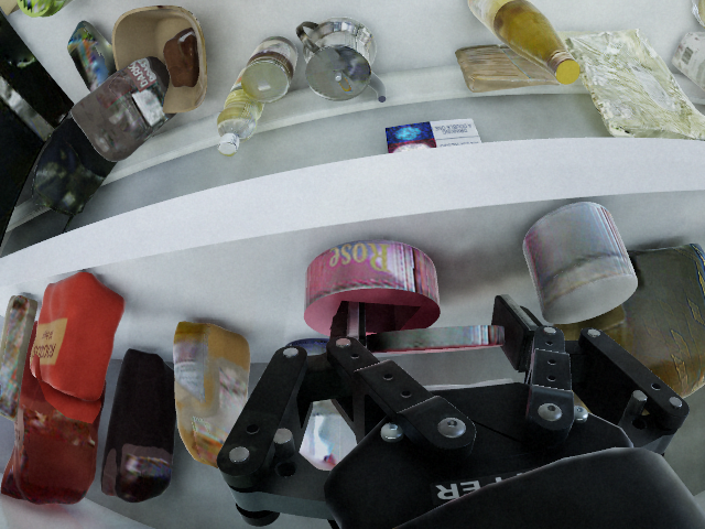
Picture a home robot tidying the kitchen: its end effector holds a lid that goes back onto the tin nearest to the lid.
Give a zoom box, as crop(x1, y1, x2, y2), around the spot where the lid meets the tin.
crop(250, 150, 610, 510)
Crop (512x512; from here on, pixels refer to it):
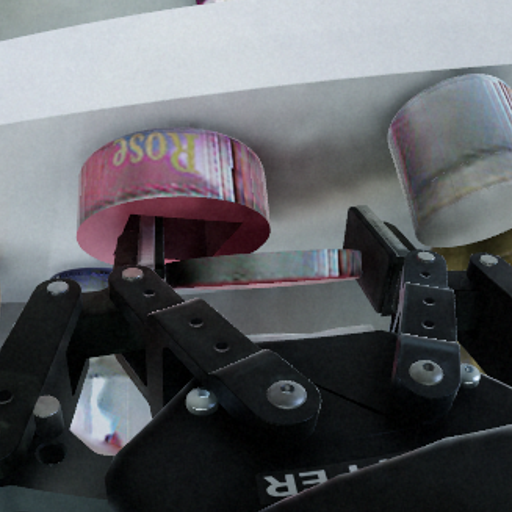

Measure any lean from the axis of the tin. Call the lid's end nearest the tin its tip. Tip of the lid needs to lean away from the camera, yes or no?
Yes

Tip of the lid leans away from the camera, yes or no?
No

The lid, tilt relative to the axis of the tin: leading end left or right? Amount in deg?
2 degrees right

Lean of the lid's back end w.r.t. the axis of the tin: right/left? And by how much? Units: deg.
2 degrees left

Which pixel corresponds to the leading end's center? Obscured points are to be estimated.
(262, 261)

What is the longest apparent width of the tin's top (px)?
195

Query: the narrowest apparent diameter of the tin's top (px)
75

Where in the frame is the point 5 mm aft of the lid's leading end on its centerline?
(263, 276)

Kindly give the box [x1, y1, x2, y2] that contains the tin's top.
[75, 196, 271, 271]

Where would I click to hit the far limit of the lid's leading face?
(256, 267)

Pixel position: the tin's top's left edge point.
(79, 247)

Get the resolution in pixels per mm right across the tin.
3.0

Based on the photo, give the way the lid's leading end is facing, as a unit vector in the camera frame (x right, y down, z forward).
[-0.01, -0.96, 0.28]

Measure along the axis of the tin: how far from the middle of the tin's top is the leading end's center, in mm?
9.0 mm

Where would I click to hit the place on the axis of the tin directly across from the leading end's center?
(174, 265)

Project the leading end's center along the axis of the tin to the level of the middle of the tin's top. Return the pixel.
(260, 236)

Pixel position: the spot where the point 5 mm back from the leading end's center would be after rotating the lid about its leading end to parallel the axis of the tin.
(264, 275)
